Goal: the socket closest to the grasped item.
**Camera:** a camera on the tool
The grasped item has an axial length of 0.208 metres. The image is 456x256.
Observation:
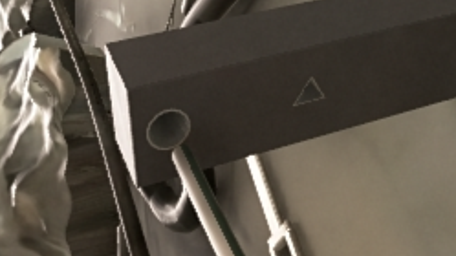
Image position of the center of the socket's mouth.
x=168, y=129

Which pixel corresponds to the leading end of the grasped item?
x=180, y=152

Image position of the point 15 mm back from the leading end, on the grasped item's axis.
x=209, y=206

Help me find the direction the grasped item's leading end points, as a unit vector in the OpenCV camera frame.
[-0.40, -0.51, 0.76]

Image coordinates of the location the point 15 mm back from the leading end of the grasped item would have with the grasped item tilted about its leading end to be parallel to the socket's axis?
x=208, y=206

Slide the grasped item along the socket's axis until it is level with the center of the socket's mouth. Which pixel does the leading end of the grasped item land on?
x=176, y=144

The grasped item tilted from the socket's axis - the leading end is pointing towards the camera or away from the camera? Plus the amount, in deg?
0°

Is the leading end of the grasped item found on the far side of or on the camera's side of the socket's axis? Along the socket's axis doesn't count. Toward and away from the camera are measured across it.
far side

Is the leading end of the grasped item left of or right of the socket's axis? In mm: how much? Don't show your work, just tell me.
0.1 mm right
